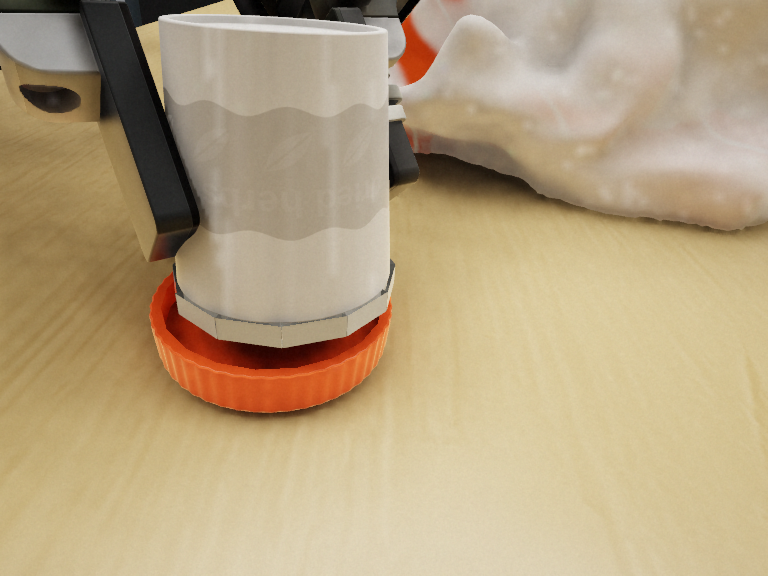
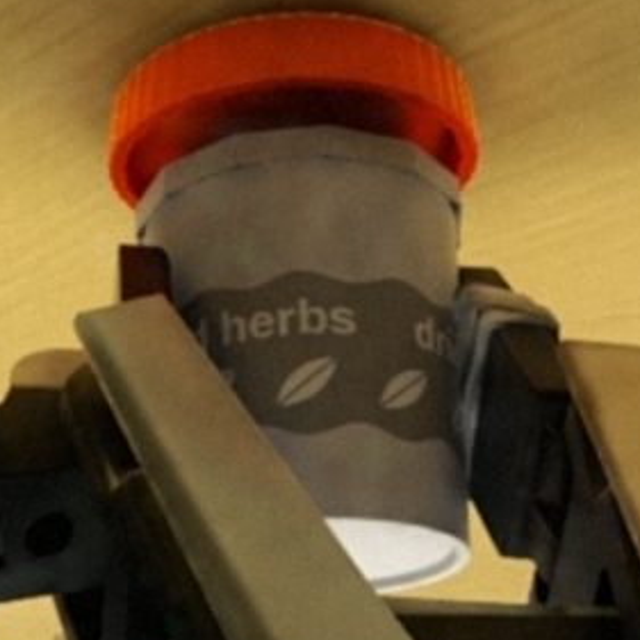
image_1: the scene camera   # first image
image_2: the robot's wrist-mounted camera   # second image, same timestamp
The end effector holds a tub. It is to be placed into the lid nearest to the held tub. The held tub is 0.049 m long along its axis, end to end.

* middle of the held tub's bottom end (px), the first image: (287, 283)
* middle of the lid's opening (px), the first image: (276, 296)
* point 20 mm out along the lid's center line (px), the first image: (274, 214)
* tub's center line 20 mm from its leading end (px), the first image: (284, 193)
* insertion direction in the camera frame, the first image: [-0.10, 0.83, 0.55]
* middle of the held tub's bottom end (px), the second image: (296, 214)
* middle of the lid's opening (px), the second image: (290, 173)
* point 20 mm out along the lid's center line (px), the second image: (295, 304)
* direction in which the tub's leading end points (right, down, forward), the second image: [0.02, -0.87, 0.49]
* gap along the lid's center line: 4.9 mm
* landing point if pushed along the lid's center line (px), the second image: (294, 183)
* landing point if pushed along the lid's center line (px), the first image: (288, 302)
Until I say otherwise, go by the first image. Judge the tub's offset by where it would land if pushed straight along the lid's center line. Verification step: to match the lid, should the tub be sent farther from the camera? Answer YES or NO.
YES
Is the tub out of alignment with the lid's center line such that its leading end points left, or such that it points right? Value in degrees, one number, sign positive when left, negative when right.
-1
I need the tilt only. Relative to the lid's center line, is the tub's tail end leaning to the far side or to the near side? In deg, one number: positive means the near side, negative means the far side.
-4
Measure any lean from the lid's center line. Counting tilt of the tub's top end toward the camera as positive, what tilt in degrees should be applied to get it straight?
4°
